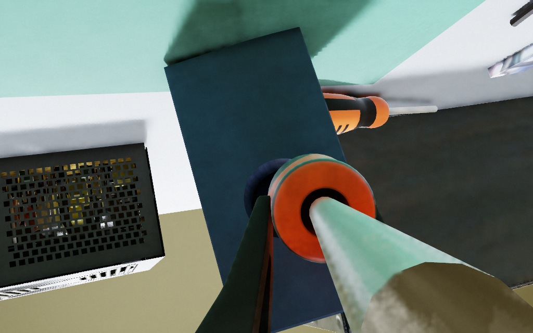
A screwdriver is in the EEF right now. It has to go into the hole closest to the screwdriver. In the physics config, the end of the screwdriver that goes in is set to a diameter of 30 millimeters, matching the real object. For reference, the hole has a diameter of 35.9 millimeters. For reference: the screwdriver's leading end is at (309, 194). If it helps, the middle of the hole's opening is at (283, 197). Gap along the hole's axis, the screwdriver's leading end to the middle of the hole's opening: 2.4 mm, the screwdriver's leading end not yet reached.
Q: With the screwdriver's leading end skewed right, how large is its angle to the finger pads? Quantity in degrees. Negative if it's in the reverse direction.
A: 0
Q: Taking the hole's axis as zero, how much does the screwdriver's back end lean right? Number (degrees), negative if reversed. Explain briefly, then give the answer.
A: Leading end at (309, 194)
50 mm back along its center line: (312, 198)
If it were straight, that would be at (308, 175)
The difference has a component of 3.5 px right
At about 3.01 px/mm, that's 3.5 / 3.01 = 1.2 mm
Its back end leans asin(1.2 / 50) = 1° that way, so its leading end points left
Final answer: 1
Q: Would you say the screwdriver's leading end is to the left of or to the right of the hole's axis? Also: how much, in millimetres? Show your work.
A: Leading end at (309, 194), hole at (283, 197)
Gap along the axis ≈ 2.4 mm
Pushed straight in, it lands at (309, 195)
Its miss has a component of 25.5 px right
Scale that way ≈ 2.24 px/mm
Offset = 25.5 / 2.24 = 11.4 mm
Final answer: 11.4 mm right
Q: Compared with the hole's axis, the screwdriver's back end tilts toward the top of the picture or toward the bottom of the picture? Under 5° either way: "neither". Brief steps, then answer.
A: Leading end at (309, 194)
50 mm back along its center line: (312, 198)
If it were straight, that would be at (308, 175)
The difference has a component of 23.6 px toward the bottom of the picture
At about 2.96 px/mm, that's 23.6 / 2.96 = 8.0 mm
Its back end leans asin(8.0 / 50) = 9° that way, so its leading end points toward the top of the picture
Final answer: down
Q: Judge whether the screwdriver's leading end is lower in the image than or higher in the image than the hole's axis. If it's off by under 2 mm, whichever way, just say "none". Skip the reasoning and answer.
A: none
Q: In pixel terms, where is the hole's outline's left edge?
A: (243, 198)
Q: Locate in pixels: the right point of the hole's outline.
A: (324, 197)
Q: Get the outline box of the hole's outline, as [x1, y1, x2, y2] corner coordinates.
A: [244, 158, 323, 237]
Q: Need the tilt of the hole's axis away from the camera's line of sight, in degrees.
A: 8
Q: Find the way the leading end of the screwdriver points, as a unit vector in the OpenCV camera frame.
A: [0.07, 0.03, 1.00]
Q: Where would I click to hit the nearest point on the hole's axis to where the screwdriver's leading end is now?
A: (283, 196)
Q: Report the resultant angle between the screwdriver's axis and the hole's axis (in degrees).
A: 9
